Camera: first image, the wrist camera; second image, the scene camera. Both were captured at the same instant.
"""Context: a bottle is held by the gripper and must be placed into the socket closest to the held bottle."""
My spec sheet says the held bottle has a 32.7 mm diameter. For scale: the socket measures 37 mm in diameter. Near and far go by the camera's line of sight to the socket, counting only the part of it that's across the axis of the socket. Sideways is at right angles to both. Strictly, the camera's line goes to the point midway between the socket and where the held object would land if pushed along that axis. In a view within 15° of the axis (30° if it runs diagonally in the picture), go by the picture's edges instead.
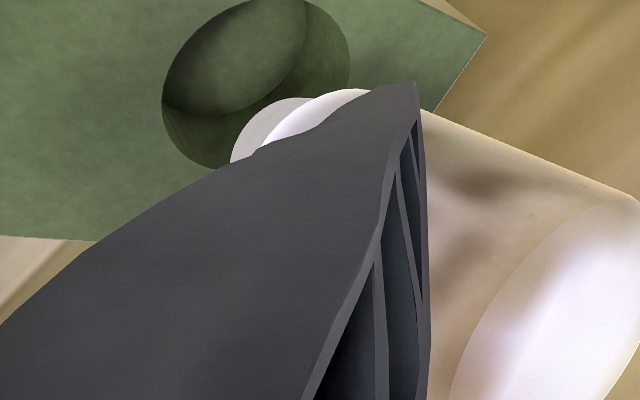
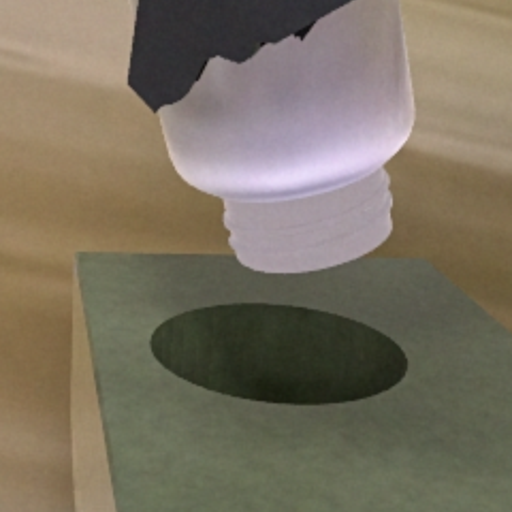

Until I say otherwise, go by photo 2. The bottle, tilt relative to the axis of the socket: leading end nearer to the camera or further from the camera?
further
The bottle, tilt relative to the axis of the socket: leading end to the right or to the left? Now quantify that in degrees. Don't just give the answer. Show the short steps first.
Leading end at (313, 237)
20 mm back along its center line: (285, 97)
If it were straight, that would be at (329, 91)
The difference has a component of 43.3 px to the left
At about 7.66 px/mm, that's 43.3 / 7.66 = 5.7 mm
Its tail end leans asin(5.7 / 20) = 17° that way, so its leading end points to the right
=> right, 17°
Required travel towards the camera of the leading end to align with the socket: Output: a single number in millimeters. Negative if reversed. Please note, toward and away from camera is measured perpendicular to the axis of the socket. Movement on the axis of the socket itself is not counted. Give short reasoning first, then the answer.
Photo 2: leading end at (313, 237), socket at (279, 348)
Photo 1: leading end at (288, 161), socket at (261, 92)
Let g be the gap along the axis, d the offset away from photo 2's camera, and s the offset to the right in photo 2
s ≈ 3.1 mm
In photo 2 it looks 15.7 mm out along the axis: 0.93 g + 0.38 d = 15.7
In photo 1 it looks 11.8 mm out along the axis: 0.65 g + 0.73 d + 0.21 s = 11.8
Solving: g = 16.7 mm, d = 0.4 mm
=> 0.4
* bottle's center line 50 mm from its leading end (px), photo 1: (523, 318)
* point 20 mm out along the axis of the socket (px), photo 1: (308, 159)
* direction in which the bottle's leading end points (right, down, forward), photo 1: [-0.54, -0.39, 0.75]
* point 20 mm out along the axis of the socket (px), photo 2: (293, 213)
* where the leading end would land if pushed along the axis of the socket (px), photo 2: (301, 349)
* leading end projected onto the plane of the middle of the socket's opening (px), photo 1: (251, 105)
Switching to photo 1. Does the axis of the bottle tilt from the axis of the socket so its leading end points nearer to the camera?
no
